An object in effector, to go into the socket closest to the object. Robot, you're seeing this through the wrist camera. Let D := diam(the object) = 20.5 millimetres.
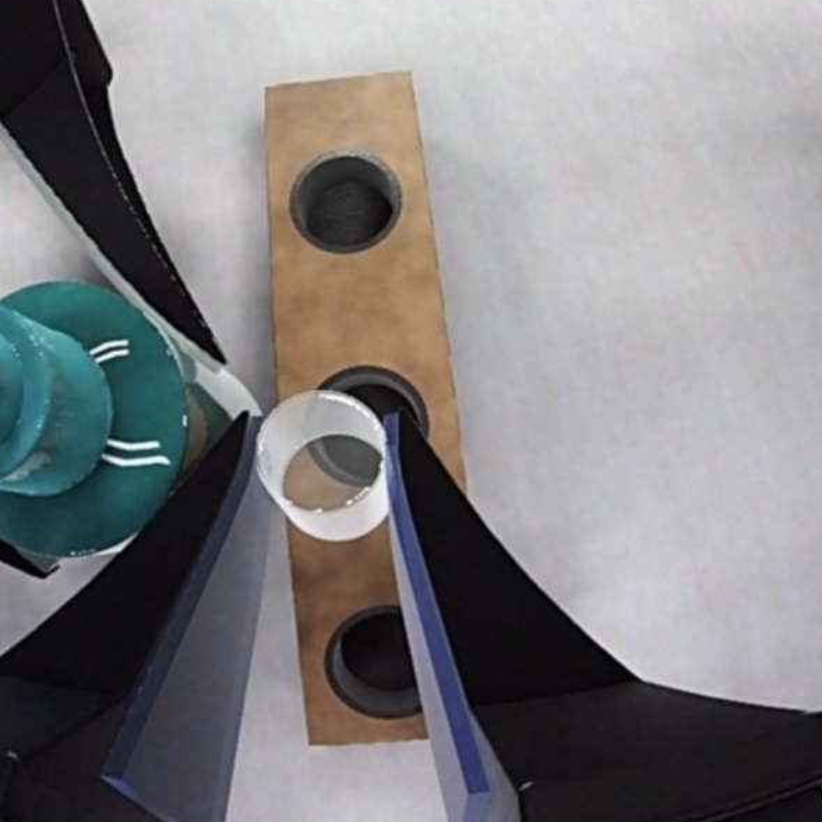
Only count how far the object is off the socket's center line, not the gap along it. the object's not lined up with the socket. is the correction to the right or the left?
to the right
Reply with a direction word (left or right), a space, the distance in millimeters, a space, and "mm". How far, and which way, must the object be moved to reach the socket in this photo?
right 4.1 mm
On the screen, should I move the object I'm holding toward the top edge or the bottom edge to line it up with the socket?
top
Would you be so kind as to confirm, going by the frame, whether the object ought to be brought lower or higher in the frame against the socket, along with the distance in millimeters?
Higher, 11.9 mm
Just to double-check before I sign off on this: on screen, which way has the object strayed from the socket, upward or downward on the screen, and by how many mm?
Downward, 11.9 mm
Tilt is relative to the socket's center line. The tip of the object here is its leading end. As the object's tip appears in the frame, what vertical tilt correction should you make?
Tip tilted up
